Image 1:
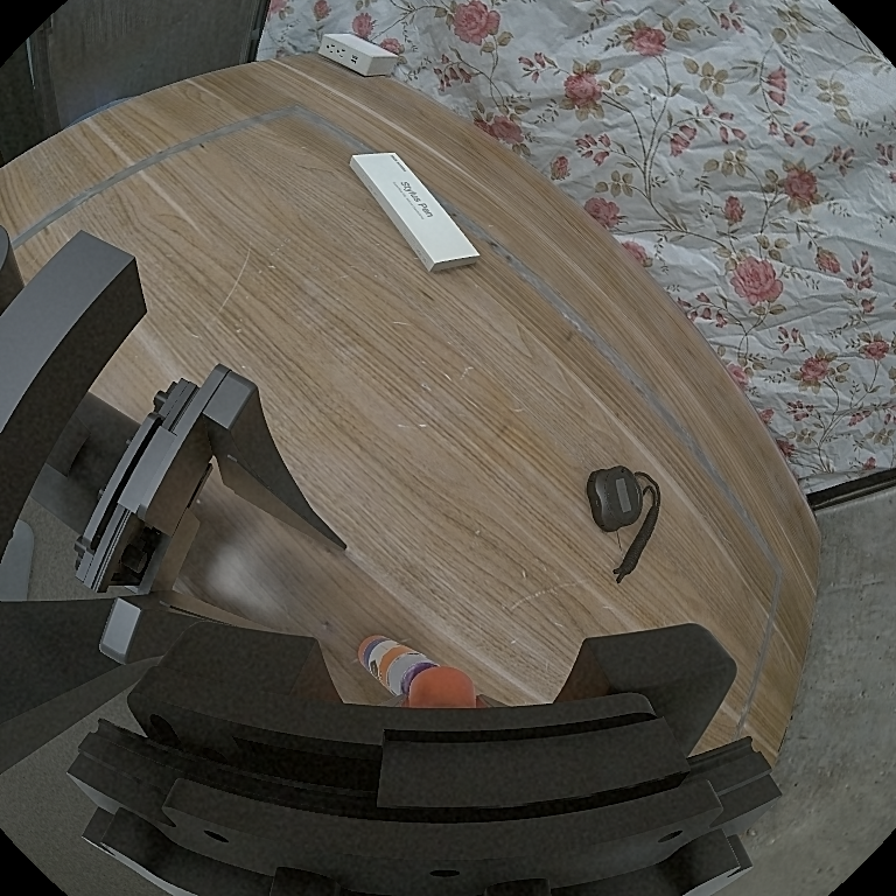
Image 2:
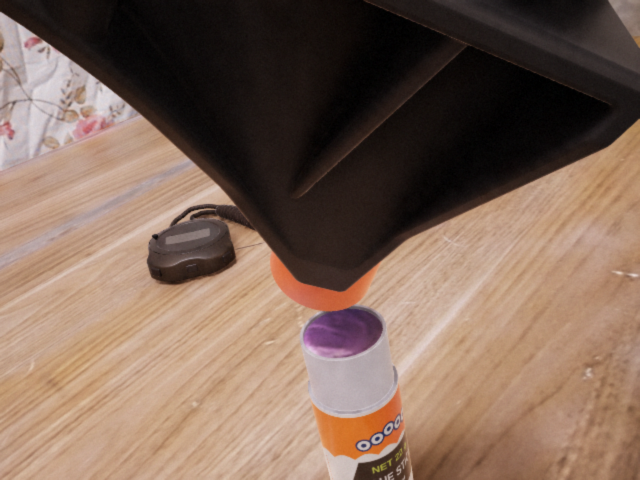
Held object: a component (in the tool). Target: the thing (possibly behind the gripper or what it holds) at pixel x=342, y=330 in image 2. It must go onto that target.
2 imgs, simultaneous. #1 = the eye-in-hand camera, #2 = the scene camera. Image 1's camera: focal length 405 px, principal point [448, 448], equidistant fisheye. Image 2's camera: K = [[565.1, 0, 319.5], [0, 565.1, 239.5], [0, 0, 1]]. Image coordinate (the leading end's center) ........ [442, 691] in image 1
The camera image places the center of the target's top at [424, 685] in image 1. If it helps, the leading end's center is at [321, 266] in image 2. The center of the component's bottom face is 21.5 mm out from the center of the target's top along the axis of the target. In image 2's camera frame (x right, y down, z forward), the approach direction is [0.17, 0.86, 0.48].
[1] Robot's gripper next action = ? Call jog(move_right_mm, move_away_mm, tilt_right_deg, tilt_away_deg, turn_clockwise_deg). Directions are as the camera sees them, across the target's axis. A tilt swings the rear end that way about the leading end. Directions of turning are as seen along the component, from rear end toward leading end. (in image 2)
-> jog(2.2, -0.1, -19, 25, 0)
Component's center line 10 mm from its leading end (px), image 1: [442, 705]
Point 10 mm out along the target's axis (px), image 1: [432, 690]
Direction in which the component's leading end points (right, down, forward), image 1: [-0.02, -0.05, 1.00]
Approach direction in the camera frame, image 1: [-0.39, 0.31, 0.87]
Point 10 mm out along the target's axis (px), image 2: [336, 301]
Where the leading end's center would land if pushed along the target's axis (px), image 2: [334, 331]
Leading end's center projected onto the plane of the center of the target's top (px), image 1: [424, 681]
